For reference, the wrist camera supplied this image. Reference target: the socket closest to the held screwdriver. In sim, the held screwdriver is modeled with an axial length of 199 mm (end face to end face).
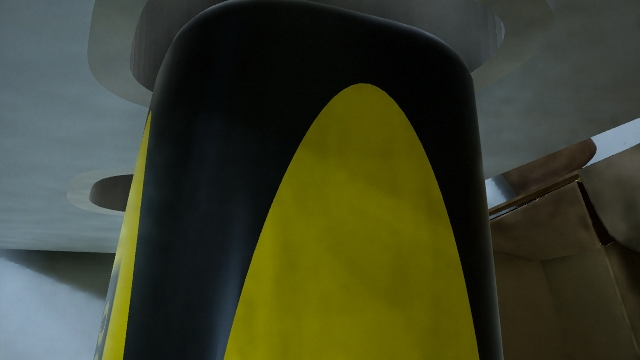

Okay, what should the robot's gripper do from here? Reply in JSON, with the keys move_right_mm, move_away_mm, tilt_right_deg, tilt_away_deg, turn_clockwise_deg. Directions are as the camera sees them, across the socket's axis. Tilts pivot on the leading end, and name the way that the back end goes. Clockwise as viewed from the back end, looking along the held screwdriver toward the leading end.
{"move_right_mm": -0.1, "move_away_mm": 2.0, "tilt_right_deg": 4, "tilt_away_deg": 2, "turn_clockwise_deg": 0}
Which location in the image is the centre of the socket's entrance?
(308, 61)
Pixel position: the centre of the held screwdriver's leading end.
(310, 52)
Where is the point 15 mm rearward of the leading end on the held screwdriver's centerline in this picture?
(297, 246)
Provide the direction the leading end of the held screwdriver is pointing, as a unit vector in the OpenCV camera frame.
[0.05, -0.96, 0.28]
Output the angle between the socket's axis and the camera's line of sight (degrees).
66 degrees
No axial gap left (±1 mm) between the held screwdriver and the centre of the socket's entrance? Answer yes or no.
Yes
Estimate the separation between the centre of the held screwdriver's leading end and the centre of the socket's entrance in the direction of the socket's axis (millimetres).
0 mm
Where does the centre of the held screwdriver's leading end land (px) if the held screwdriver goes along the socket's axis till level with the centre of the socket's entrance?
(310, 50)
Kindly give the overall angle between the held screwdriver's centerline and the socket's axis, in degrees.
4 degrees
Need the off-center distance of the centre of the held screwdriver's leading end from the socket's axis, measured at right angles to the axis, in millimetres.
2 mm
